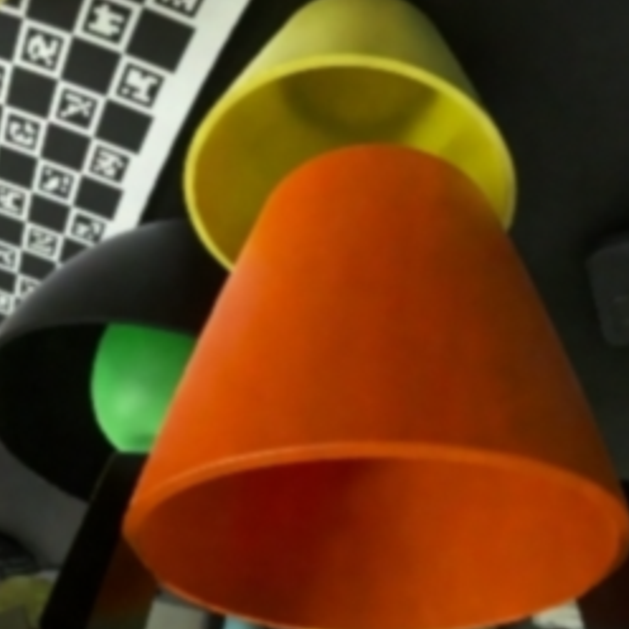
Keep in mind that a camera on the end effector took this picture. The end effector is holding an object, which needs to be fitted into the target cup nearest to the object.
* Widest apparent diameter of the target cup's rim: 311 px
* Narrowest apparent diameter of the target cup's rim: 240 px

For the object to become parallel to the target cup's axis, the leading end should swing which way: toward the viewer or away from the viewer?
Toward
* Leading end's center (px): (378, 247)
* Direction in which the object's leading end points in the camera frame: [0.03, -0.82, 0.57]
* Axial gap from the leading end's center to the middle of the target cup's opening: 4.3 mm
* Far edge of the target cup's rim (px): (346, 308)
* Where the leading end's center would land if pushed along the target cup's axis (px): (379, 235)

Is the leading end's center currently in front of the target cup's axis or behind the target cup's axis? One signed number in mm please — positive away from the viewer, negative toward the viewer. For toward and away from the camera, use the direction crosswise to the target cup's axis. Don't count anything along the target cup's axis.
+8.5

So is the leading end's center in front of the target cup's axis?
No
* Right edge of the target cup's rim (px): (503, 218)

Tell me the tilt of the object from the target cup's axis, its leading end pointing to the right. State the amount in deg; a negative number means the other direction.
-1

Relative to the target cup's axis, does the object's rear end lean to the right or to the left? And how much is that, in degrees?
Right, 1°
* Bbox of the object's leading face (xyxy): [258, 141, 498, 329]
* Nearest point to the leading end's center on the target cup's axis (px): (347, 218)
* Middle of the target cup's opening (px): (348, 206)
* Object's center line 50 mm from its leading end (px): (379, 419)
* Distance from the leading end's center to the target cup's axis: 11.4 mm
